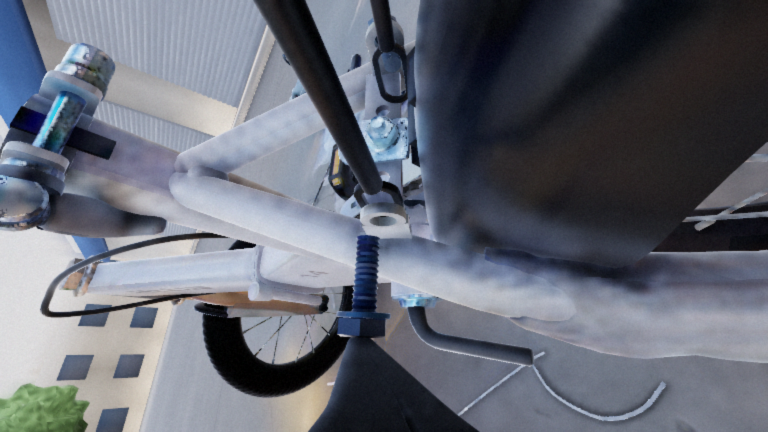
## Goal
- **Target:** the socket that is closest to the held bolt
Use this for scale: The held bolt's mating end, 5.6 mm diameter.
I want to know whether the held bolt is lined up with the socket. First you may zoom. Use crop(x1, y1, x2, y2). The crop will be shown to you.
crop(240, 160, 450, 370)
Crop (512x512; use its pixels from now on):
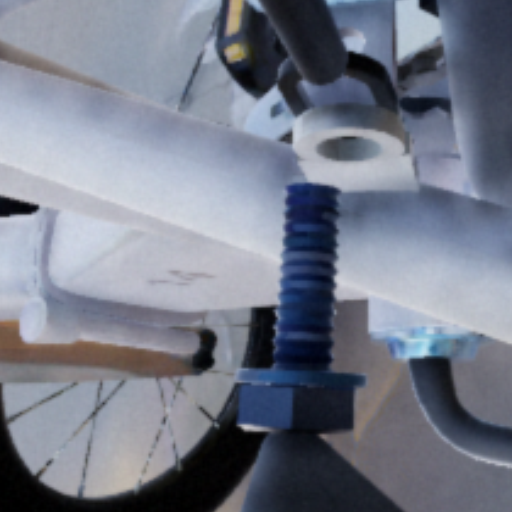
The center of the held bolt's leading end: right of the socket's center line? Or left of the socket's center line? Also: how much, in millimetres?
left, 3.6 mm
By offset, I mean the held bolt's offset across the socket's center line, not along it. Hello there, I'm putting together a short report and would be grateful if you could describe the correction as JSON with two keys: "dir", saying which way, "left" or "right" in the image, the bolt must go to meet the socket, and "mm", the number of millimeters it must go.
{"dir": "right", "mm": 3.6}
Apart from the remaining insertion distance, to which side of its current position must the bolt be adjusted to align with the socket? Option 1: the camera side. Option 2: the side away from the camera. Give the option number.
2
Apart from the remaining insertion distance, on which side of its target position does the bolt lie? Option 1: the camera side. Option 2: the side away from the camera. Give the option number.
1
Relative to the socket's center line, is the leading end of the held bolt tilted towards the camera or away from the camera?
towards
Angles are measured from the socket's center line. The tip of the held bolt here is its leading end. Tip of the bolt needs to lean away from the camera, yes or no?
Yes
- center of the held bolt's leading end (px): [313, 190]
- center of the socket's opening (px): [349, 149]
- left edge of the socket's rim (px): [315, 148]
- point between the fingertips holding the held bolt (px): [276, 494]
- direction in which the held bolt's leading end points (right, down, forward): [0.04, -0.95, 0.32]
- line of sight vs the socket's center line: 67°
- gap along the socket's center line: 6.3 mm
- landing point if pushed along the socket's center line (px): [315, 132]
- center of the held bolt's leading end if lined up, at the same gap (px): [347, 205]
